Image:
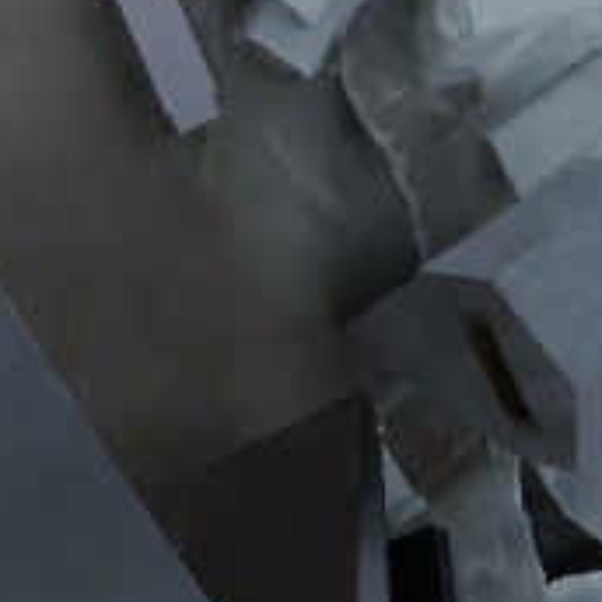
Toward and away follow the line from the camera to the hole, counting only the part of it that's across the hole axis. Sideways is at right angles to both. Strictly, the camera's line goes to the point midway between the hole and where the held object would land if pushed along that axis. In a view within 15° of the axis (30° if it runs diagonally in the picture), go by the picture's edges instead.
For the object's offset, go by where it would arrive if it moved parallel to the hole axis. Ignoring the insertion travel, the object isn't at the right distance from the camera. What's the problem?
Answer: It's too far from the camera.
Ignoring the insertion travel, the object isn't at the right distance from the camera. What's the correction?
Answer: Bring it closer to the camera.
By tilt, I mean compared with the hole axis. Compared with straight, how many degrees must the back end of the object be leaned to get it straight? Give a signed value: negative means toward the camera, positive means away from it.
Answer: -4.4°
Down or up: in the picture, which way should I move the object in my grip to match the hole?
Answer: up
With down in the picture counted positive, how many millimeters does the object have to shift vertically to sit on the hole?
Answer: -1.9 mm
